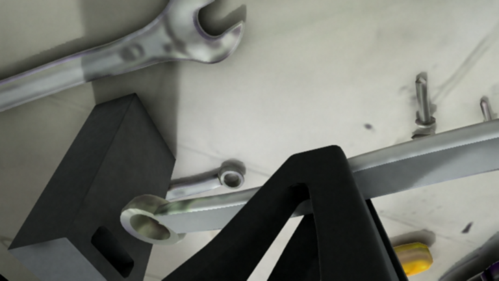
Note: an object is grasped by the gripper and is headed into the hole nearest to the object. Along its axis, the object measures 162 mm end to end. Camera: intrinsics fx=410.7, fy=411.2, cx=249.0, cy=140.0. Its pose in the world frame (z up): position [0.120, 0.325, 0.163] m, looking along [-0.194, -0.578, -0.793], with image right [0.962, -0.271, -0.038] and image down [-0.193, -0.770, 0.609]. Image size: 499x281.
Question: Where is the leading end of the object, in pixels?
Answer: (132, 224)

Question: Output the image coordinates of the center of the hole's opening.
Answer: (114, 251)

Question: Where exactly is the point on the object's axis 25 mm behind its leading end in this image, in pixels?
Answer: (183, 213)

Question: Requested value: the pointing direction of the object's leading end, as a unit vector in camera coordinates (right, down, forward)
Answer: [-0.83, 0.25, 0.49]

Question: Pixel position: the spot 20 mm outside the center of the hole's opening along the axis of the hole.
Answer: (164, 241)

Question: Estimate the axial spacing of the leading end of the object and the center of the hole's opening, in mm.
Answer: 7.3

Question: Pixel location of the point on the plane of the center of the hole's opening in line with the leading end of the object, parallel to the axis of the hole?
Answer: (114, 228)

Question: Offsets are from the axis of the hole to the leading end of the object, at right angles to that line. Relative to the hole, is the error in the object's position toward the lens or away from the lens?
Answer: Away from the lens

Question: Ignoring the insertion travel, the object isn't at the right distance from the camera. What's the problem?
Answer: It's too far from the camera.

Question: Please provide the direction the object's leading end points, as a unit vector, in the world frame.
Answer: [-0.95, -0.25, -0.20]

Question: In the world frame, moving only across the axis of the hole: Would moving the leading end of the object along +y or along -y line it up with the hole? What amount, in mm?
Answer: 4.0 mm -y

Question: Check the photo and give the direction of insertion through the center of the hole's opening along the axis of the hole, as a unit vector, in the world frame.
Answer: [-1.00, -0.06, 0.00]

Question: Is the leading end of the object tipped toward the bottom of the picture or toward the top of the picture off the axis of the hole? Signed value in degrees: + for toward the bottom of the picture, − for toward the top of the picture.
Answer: 0

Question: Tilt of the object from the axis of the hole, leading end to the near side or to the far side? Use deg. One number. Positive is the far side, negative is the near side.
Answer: 16

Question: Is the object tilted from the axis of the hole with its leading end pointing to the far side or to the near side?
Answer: far side

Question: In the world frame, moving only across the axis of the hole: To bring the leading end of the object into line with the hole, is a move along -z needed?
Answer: no
